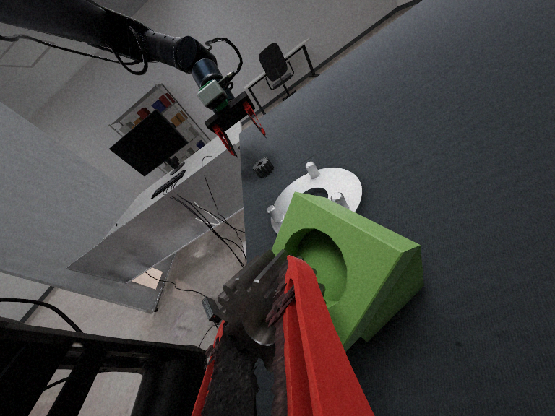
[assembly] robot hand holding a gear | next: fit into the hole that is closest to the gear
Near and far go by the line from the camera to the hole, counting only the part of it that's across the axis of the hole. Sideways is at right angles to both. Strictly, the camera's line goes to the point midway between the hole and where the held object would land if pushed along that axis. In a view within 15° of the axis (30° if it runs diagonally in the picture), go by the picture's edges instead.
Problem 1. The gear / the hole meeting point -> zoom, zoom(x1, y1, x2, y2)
zoom(180, 170, 360, 350)
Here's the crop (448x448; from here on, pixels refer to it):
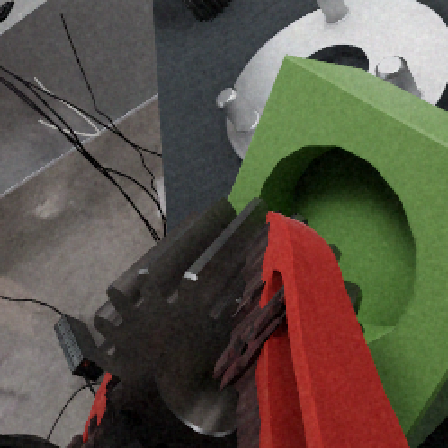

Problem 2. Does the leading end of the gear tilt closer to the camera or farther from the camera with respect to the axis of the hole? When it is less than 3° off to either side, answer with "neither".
farther

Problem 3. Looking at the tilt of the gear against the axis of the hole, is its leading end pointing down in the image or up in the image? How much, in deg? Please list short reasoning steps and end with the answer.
Leading end at [260, 290]
20 mm back along its center line: [213, 365]
If it were straight, that would be at [180, 317]
The difference has a component of 55.1 px down in the image
At about 6.54 px/mm, that's 55.1 / 6.54 = 8.4 mm
Its rear end leans asin(8.4 / 20) = 25° that way, so its leading end points up in the image
So: up, 25°

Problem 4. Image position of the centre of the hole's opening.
[323, 240]

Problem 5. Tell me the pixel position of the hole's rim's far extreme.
[259, 261]

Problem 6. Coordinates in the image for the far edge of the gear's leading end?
[191, 316]

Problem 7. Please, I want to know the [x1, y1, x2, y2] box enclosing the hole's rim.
[254, 145, 415, 345]

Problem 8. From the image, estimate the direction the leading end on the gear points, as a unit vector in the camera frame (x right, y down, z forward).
[0.43, -0.24, 0.87]

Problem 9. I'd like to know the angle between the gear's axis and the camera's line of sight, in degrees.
44°

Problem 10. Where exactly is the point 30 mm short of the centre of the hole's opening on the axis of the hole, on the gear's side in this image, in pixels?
[233, 264]

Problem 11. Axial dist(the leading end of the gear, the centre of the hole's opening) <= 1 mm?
no

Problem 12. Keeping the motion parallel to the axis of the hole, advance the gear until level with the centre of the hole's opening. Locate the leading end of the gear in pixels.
[329, 267]
